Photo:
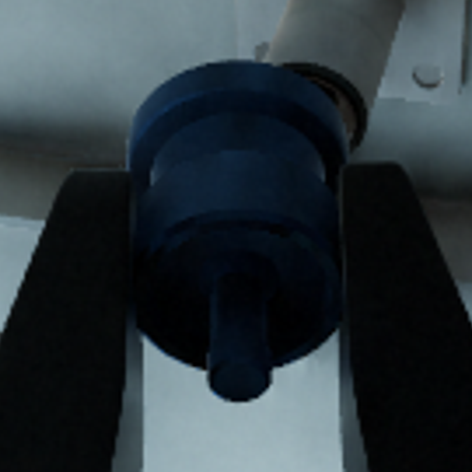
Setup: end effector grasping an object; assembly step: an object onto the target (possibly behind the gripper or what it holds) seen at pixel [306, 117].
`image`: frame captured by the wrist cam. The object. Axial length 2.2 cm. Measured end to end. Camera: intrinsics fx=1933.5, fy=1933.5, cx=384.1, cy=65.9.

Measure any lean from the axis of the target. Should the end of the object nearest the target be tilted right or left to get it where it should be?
right
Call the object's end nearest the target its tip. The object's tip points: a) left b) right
a
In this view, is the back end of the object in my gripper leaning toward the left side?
No
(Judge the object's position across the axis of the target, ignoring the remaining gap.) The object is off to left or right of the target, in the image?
Left
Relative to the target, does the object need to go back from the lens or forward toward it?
Forward toward the lens, 1.4 mm.
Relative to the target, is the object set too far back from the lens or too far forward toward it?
Too far back from the lens, 1.4 mm.
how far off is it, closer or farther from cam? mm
farther, 1.4 mm
